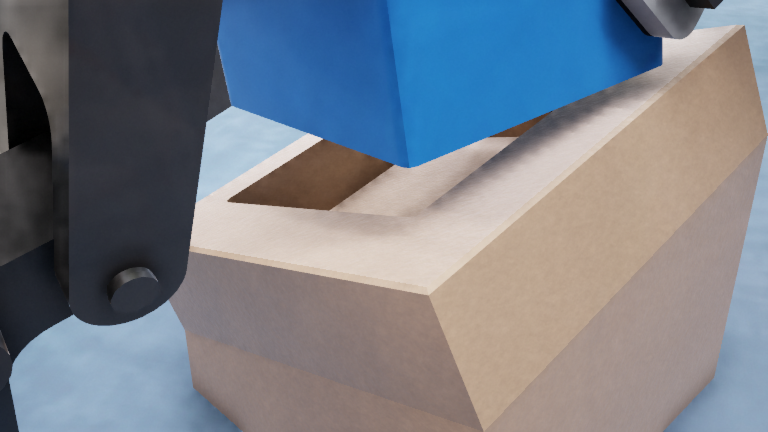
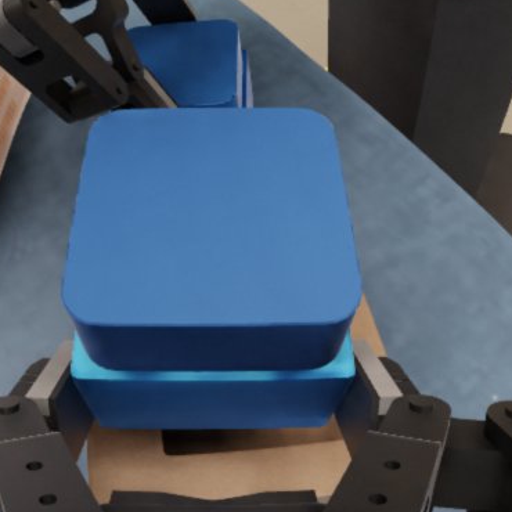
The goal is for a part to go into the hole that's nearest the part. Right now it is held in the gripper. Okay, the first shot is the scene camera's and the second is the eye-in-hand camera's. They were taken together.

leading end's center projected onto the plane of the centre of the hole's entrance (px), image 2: [207, 349]
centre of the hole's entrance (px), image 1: [411, 135]
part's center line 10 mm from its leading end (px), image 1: [430, 36]
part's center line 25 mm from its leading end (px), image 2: [212, 283]

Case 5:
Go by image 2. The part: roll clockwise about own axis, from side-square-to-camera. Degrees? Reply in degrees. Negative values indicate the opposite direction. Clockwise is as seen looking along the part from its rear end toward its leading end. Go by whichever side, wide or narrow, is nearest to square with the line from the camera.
+1
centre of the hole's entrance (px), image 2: [257, 352]

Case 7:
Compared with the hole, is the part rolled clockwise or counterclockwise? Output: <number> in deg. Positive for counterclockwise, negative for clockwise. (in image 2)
-8

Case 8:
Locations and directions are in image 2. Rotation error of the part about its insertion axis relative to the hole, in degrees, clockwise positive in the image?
+8
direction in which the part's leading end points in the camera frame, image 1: [0.14, 0.90, 0.42]
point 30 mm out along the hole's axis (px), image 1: [363, 8]
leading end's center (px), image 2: [213, 326]

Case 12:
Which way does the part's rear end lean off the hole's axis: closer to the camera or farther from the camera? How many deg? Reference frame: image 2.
11° closer

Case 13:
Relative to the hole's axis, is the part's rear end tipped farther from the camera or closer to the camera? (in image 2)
closer
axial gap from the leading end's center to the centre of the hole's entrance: 12.1 mm

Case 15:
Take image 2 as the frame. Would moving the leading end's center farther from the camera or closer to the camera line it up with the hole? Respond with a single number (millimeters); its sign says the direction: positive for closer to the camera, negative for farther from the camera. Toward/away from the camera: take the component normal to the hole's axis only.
-4.5

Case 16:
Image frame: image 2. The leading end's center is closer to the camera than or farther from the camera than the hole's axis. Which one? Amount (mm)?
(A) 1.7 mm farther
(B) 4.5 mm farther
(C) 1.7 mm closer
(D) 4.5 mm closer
D

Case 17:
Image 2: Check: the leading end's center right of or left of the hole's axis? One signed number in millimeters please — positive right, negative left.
-15.3

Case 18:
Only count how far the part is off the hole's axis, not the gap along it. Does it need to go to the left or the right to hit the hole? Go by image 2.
right
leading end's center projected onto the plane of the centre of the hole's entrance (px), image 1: [455, 138]
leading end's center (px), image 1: [436, 85]
